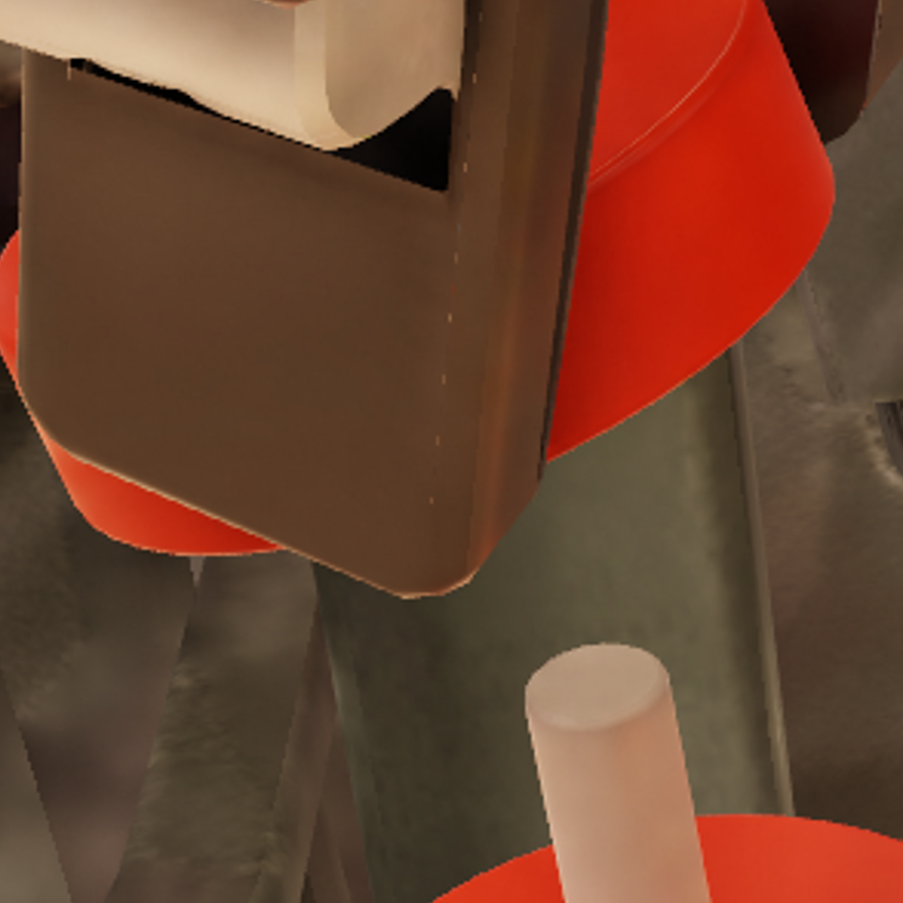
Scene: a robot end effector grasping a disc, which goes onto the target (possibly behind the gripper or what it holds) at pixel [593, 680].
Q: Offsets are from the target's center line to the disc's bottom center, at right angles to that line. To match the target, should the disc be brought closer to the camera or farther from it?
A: Farther
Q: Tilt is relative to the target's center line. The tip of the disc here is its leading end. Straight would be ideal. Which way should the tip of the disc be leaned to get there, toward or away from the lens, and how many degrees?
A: Away from the lens, 7°
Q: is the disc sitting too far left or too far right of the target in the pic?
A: too far left
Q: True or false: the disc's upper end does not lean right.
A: true
